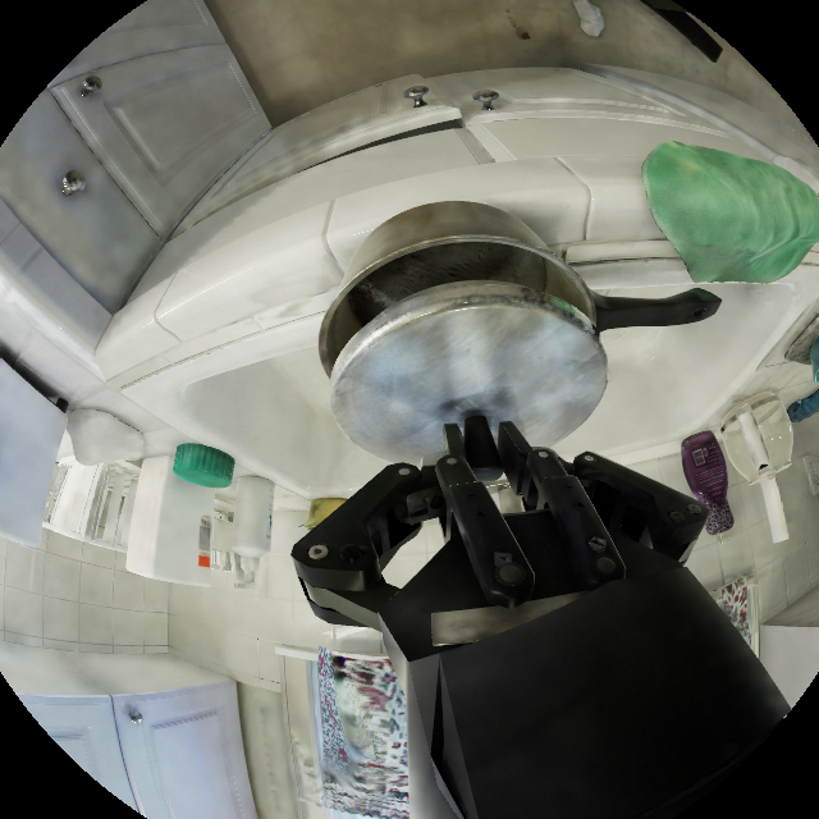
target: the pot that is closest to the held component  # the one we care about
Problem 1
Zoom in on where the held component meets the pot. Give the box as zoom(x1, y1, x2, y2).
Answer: zoom(210, 120, 680, 590)
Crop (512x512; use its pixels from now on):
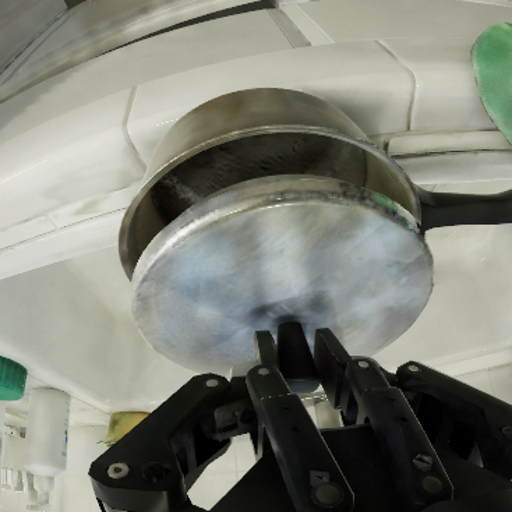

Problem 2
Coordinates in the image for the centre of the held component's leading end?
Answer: (282, 283)

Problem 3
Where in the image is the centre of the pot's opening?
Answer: (274, 258)

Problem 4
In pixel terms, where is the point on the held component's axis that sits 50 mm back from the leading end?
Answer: (295, 368)

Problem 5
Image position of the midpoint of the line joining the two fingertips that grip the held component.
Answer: (291, 348)

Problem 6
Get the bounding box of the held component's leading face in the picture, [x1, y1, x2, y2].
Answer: [149, 173, 407, 347]

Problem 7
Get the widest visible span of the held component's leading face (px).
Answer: 261 px

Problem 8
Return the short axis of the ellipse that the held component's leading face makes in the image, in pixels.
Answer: 171 px

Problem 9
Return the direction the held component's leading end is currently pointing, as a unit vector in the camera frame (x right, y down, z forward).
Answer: [-0.03, -0.83, 0.56]

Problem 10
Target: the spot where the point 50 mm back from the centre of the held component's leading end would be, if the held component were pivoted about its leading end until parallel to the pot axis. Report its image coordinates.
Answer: (295, 372)

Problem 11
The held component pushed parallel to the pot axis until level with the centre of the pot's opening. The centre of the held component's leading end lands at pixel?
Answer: (280, 271)

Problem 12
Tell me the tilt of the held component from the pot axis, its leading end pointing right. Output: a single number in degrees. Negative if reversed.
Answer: 0

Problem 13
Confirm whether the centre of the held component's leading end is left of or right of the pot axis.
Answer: Right

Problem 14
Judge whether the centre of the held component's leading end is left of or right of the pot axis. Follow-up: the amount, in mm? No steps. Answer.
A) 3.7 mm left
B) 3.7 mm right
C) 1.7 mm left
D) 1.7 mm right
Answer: D

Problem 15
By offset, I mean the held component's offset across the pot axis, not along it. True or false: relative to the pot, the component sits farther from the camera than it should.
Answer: True

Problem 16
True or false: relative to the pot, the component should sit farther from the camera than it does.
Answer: False

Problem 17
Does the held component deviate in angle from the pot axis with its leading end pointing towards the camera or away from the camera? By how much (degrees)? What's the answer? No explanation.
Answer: Away, 5 degrees

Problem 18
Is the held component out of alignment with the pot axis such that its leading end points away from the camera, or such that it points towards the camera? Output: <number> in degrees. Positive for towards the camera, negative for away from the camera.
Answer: -5

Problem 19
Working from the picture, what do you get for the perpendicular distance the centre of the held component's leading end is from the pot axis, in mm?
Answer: 12.4 mm
